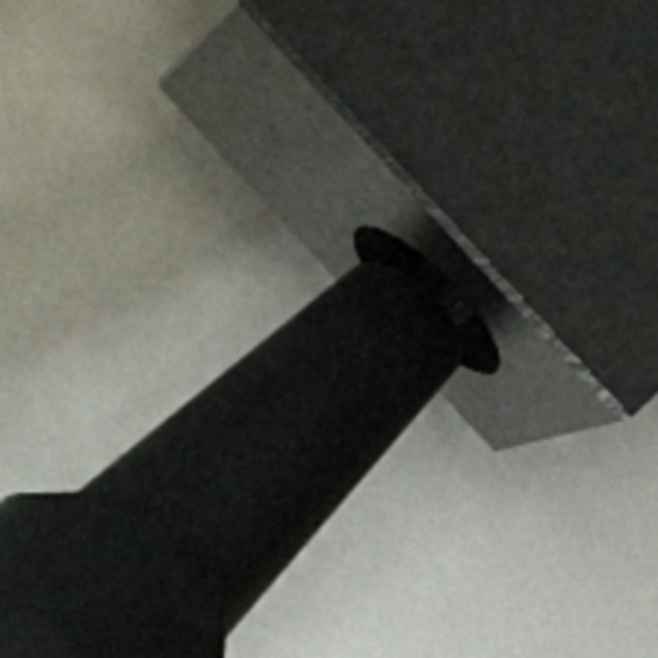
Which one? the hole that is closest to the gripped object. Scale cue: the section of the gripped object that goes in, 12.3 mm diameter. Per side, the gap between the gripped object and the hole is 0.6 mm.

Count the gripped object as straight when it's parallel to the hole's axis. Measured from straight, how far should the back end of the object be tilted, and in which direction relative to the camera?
12°, away from the camera
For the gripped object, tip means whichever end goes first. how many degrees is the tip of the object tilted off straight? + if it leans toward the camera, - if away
-12°
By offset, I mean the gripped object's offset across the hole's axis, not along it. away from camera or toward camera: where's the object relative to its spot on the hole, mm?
away from camera, 1.9 mm
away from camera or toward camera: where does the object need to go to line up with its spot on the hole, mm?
toward camera, 1.9 mm
